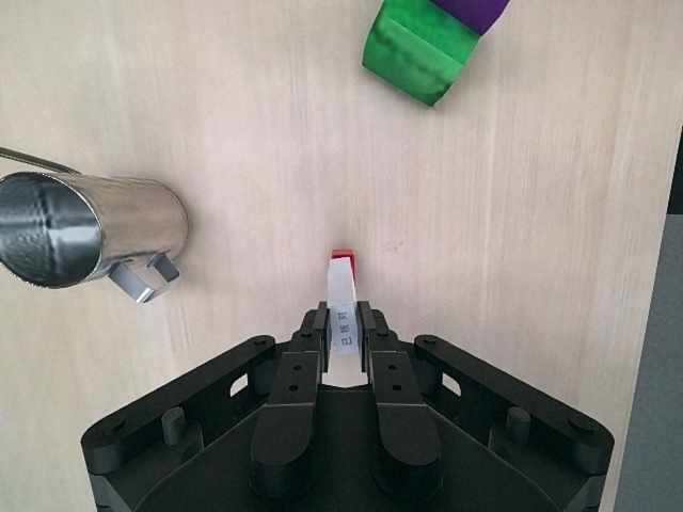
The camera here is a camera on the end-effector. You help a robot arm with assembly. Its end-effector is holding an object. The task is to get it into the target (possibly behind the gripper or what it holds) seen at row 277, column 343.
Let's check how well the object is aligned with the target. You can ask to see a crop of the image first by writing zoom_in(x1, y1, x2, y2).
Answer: zoom_in(270, 210, 400, 340)
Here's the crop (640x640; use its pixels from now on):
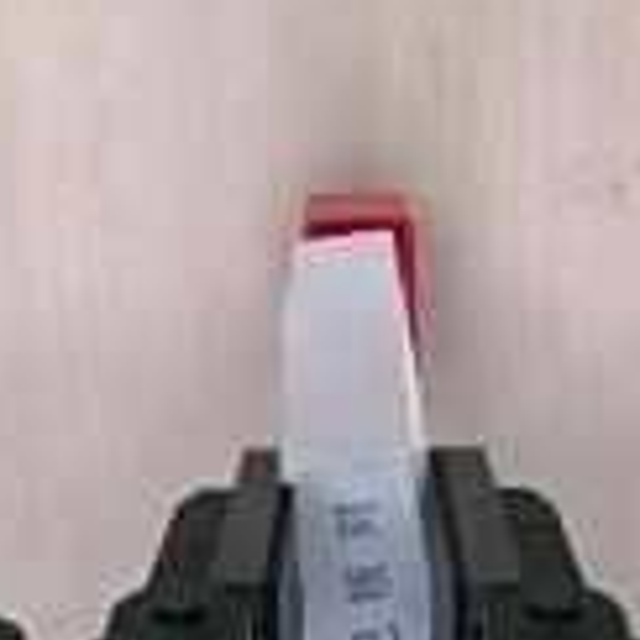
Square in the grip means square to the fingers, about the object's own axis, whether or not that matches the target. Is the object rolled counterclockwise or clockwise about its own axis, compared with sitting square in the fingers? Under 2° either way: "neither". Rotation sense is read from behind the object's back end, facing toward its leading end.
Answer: Counterclockwise
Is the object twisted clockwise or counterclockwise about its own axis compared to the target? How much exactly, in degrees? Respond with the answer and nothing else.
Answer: Counterclockwise, 8°
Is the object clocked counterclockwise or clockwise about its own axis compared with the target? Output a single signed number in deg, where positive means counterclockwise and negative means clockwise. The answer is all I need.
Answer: 8
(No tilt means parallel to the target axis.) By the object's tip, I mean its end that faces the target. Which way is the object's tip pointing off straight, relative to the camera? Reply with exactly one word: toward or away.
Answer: toward
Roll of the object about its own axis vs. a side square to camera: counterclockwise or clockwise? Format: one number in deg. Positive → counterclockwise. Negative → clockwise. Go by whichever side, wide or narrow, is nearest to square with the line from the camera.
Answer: 7
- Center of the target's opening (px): (361, 331)
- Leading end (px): (359, 336)
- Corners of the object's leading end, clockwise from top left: (292, 243), (391, 228), (422, 424), (330, 438)
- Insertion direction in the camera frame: [-0.01, -0.20, 0.98]
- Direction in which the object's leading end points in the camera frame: [-0.01, -0.38, 0.92]
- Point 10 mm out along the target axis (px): (362, 350)
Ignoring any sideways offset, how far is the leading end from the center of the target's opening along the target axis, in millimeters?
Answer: Can't tell exactly at this size: roughly 0 to 22 mm. A closer look would help.
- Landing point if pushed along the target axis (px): (359, 329)
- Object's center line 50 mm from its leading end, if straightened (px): (367, 455)
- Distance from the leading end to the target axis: 0.5 mm
